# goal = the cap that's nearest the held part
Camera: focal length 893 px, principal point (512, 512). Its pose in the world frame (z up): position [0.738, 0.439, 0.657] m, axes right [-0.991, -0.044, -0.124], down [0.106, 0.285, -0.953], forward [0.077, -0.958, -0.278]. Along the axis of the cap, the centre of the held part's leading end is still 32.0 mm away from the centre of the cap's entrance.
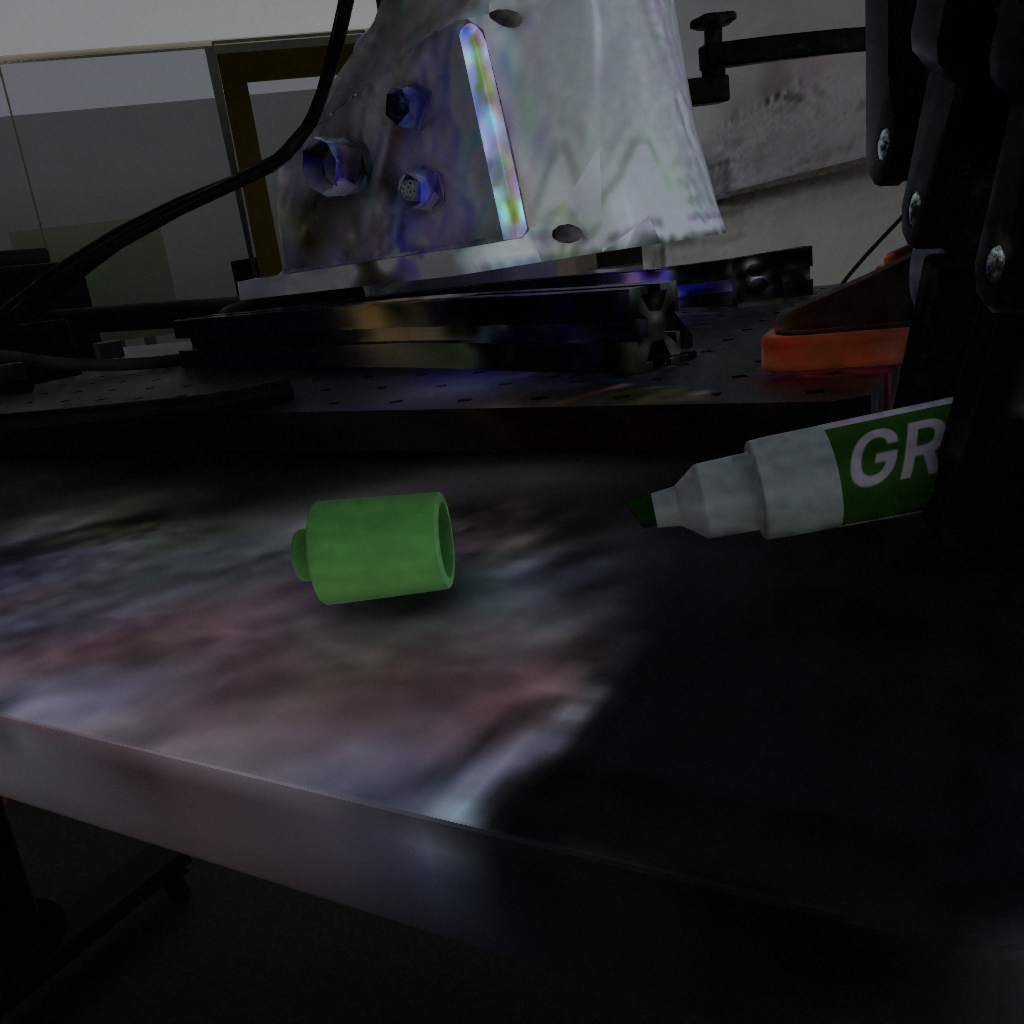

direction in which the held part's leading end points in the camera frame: [-0.97, 0.20, 0.15]
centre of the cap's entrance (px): (446, 540)
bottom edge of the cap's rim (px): (449, 578)

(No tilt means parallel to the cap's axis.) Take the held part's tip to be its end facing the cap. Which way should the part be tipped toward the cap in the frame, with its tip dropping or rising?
rising

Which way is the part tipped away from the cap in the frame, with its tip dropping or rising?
dropping

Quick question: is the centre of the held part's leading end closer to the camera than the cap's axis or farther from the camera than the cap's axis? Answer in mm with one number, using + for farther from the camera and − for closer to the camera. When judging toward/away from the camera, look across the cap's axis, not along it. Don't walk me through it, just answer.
-2
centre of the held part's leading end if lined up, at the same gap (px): (628, 521)
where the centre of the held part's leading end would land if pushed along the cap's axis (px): (443, 531)
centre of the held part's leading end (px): (627, 512)

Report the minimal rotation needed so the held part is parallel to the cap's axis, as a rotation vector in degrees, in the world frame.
[0, -6, 2]

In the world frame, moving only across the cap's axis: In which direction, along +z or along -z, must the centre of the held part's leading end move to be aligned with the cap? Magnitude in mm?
2 mm -z
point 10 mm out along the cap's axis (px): (502, 534)
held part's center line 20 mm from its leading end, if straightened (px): (746, 500)

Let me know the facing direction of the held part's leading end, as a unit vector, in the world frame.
[0.99, -0.04, -0.11]
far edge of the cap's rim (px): (452, 539)

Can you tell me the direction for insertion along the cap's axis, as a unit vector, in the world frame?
[1.00, -0.01, 0.00]
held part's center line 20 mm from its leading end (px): (745, 489)
